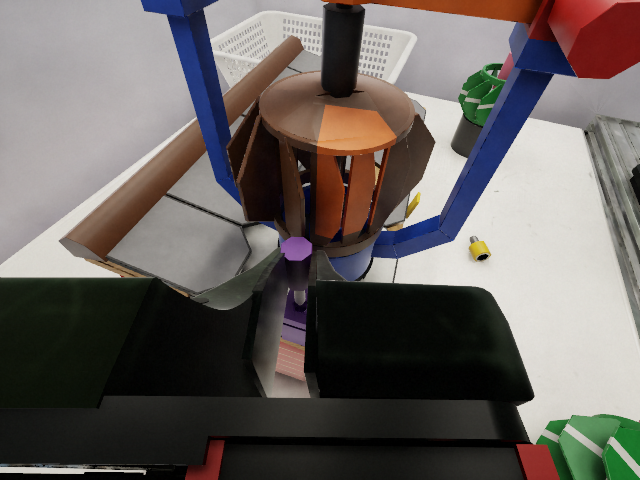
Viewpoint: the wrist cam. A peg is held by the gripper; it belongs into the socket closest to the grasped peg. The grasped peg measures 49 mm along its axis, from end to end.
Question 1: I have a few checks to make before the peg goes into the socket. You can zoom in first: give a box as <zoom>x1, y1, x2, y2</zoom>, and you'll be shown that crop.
<zoom>250, 240, 350, 340</zoom>
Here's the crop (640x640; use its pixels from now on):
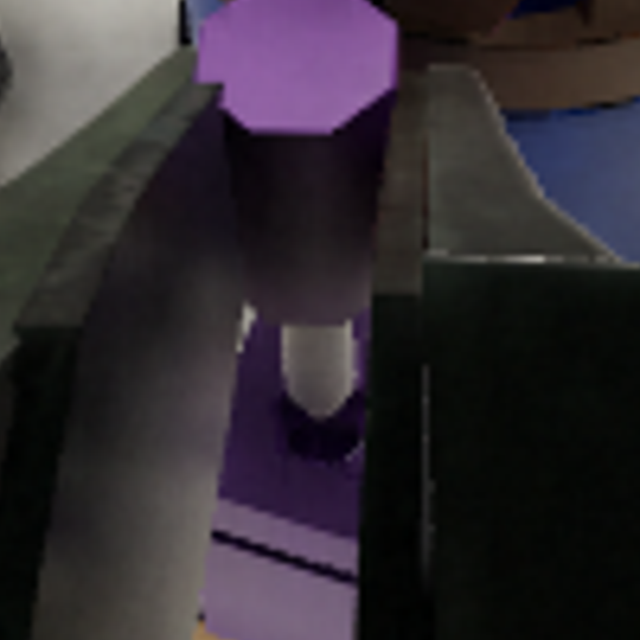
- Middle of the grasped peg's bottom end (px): (322, 402)
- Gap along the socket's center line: 3.3 mm
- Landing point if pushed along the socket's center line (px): (322, 419)
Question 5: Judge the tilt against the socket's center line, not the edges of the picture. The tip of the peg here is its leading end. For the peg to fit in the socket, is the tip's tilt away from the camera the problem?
No
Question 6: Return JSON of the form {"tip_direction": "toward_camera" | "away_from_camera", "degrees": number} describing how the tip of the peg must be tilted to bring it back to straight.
{"tip_direction": "away_from_camera", "degrees": 2}
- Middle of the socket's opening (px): (324, 420)
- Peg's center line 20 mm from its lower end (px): (313, 279)
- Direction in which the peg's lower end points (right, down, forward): [-0.01, 0.66, 0.75]
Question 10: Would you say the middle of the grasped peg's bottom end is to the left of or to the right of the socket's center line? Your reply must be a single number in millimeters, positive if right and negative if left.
-0.2
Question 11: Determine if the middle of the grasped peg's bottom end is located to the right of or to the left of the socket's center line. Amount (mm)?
Left, 0.2 mm
